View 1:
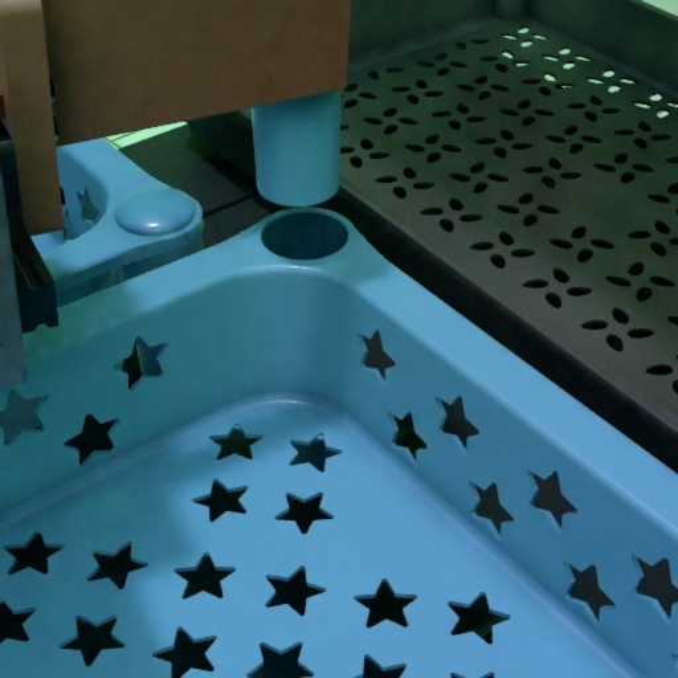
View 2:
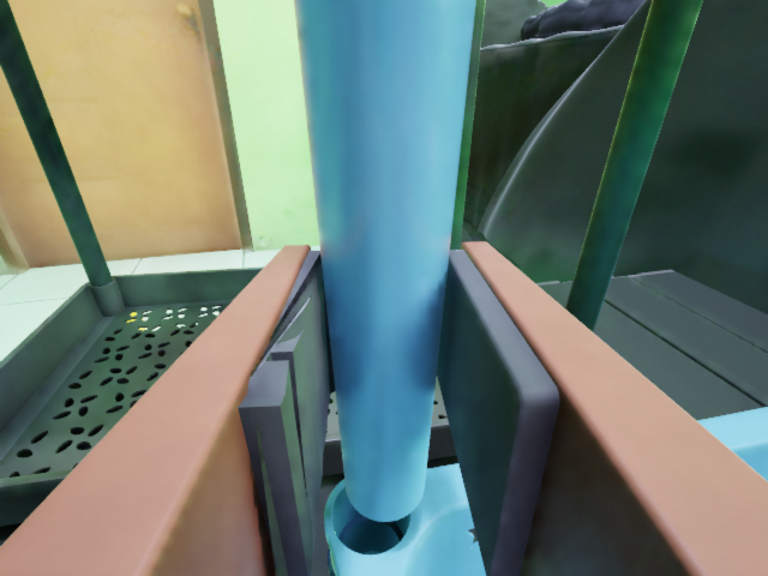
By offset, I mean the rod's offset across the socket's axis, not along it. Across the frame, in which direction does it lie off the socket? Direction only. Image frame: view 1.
left

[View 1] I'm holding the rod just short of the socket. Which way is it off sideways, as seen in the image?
Left.

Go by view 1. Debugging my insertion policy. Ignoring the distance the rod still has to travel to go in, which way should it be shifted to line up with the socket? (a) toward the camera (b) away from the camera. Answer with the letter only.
b

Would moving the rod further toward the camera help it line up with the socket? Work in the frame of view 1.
No
